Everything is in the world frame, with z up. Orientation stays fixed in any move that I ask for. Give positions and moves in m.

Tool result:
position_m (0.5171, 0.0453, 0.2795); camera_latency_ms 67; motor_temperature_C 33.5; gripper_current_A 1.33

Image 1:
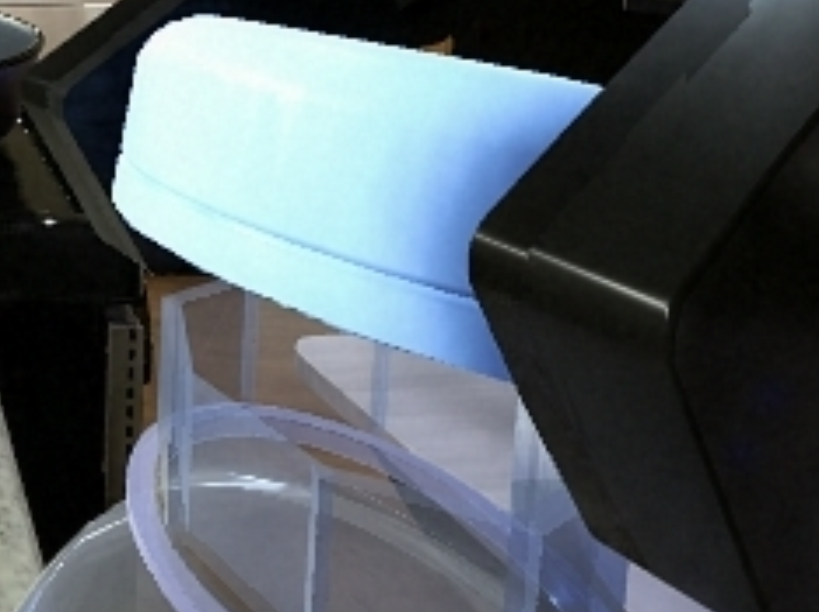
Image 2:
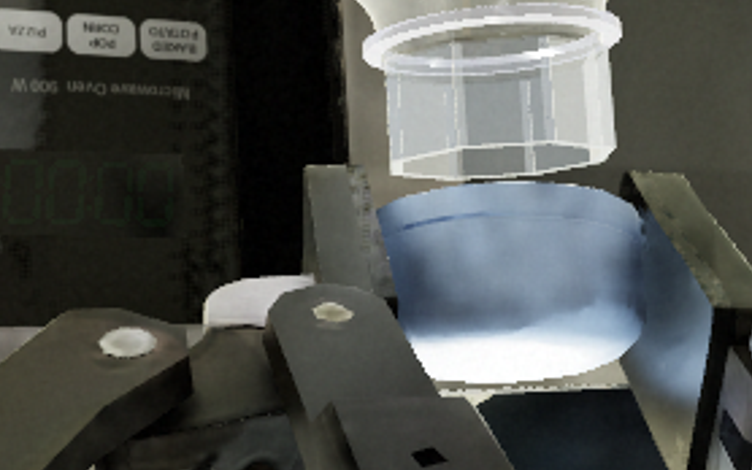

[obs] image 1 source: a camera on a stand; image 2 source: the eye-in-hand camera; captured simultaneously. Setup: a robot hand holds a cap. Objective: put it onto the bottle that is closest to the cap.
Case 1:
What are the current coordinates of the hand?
(0.5171, 0.0453, 0.2795)
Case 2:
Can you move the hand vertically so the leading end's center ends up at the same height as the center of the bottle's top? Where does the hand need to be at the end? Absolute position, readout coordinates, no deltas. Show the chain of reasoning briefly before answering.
Now at (0.5171, 0.0453, 0.2795)
Move by (0.0000, 0.0000, -0.0075)
x: 0.5171 + 0.0000 = 0.5171
y: 0.0453 + 0.0000 = 0.0453
z: 0.2795 - 0.0075 = 0.2720
Final answer: (0.5171, 0.0453, 0.2720)
